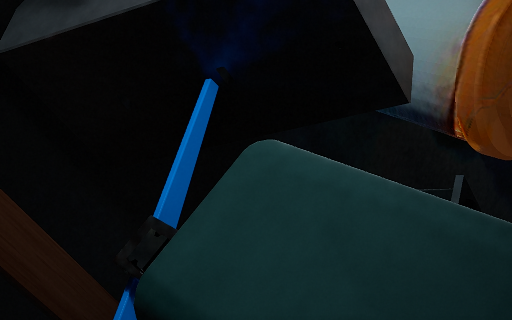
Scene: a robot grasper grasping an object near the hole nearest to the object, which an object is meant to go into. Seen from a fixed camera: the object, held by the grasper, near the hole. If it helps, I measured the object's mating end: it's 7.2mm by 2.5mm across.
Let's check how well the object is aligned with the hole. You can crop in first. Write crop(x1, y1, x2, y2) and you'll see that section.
crop(160, 50, 260, 150)
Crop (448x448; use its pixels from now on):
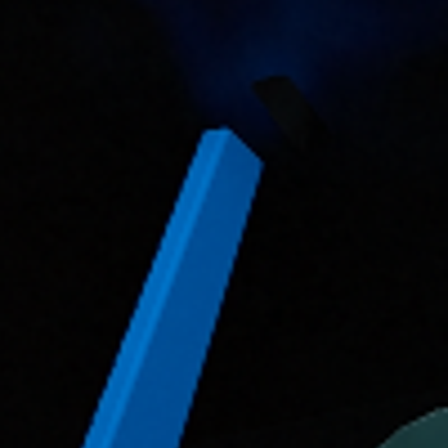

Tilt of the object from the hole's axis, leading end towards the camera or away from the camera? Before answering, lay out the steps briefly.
Leading end at (235, 142)
20 mm back along its center line: (168, 339)
If it were straight, that would be at (184, 332)
The difference has a component of 12.1 px away from the camera
At about 8.24 px/mm, that's 12.1 / 8.24 = 1.5 mm
Its rear end leans asin(1.5 / 20) = 4° that way, so its leading end points towards the camera
Final answer: towards

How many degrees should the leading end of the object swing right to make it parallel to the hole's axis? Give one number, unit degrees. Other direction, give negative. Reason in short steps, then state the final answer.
Leading end at (235, 142)
20 mm back along its center line: (168, 339)
If it were straight, that would be at (184, 332)
The difference has a component of 13.8 px left
At about 13.16 px/mm, that's 13.8 / 13.16 = 1.0 mm
Its rear end leans asin(1.0 / 20) = 3° that way, so its leading end points right
Final answer: -3

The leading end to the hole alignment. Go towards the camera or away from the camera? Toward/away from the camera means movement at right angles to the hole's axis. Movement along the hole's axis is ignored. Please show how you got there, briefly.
Leading end at (235, 142), hole at (292, 113)
Gap along the axis ≈ 1.6 mm
Pushed straight in, it lands at (239, 128)
Its miss has a component of 28.7 px away from the camera
Scale that way ≈ 8.54 px/mm
Offset = 28.7 / 8.54 = 3.4 mm
Final answer: towards

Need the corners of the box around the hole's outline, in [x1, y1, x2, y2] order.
[247, 72, 337, 152]

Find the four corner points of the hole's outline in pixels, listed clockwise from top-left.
(247, 82), (286, 72), (337, 142), (299, 152)

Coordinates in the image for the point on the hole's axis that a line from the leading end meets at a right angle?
(289, 127)
